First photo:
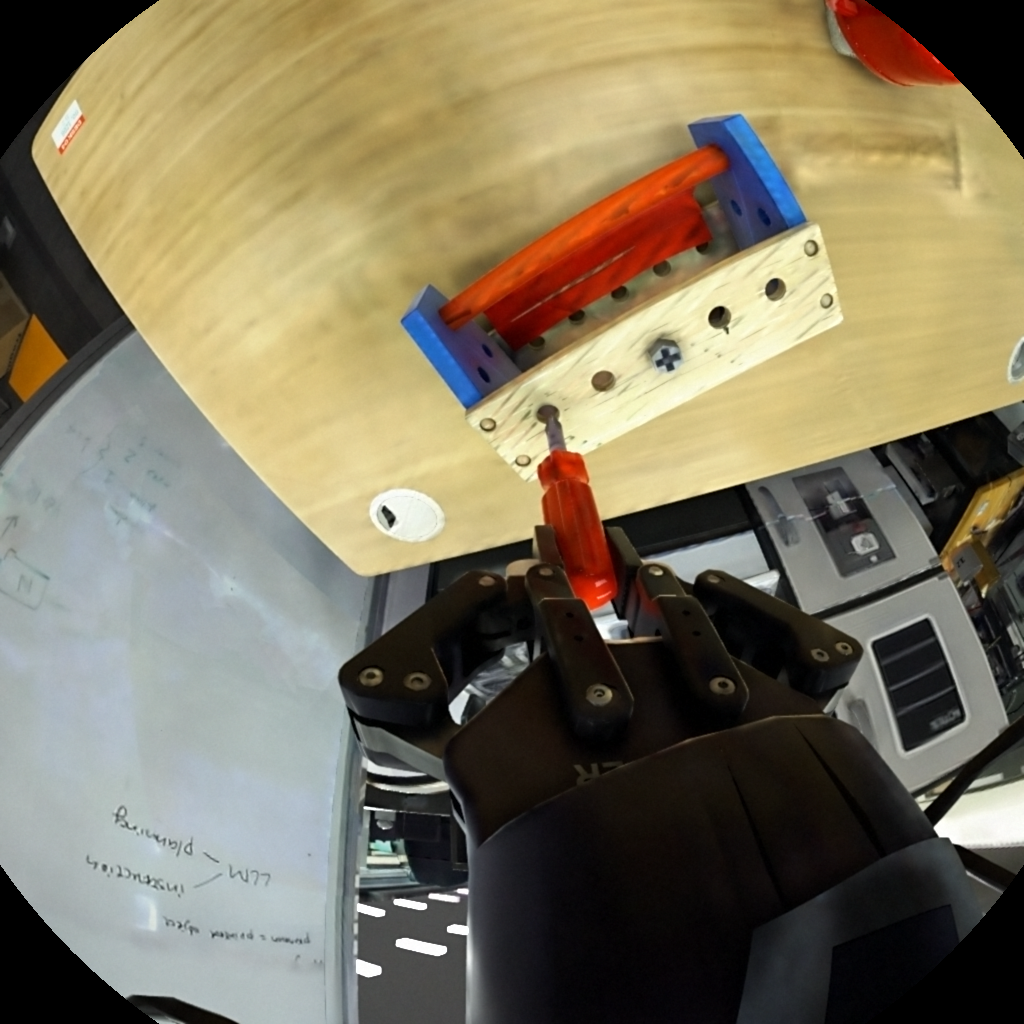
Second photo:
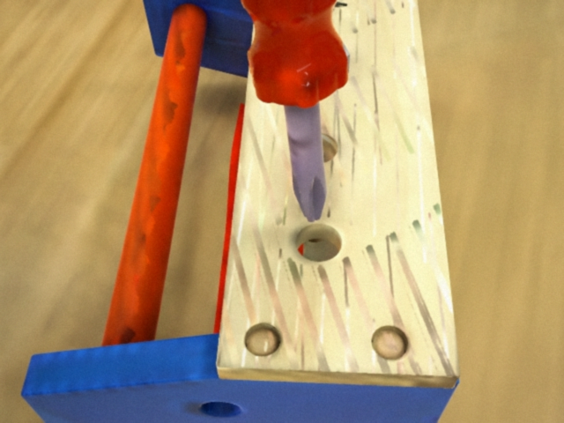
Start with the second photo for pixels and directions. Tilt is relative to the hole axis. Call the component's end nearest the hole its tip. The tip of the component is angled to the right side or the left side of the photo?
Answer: It is angled to the right side.
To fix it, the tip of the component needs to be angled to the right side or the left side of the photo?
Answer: It needs to be angled to the left side.
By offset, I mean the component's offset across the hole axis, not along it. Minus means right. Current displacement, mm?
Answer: 2.3 mm
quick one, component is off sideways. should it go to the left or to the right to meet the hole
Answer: to the right
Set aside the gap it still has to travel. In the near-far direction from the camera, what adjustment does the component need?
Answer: Move it nearer the camera.
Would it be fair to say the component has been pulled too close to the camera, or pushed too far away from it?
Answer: pushed
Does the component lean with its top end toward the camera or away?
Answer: away
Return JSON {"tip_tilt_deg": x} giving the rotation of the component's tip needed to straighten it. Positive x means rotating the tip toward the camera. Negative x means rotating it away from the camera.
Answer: {"tip_tilt_deg": -5}
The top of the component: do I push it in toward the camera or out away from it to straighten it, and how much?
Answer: In toward the camera, 5 degrees
